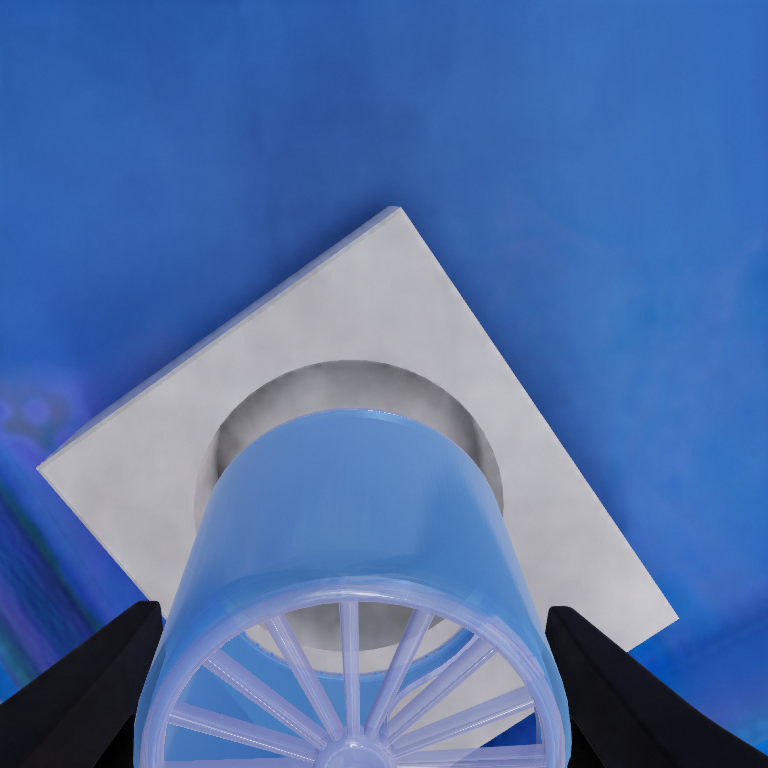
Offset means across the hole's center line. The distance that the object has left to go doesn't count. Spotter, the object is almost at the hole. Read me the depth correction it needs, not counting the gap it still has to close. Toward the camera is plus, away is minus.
+3.0 mm
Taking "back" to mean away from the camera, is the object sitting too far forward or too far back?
too far back
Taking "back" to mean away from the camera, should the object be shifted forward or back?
forward
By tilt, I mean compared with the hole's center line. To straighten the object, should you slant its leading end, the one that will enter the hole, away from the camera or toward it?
away
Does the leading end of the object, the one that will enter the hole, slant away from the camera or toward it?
toward
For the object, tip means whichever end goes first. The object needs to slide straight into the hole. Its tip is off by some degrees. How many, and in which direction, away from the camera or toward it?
5 degrees, toward the camera.
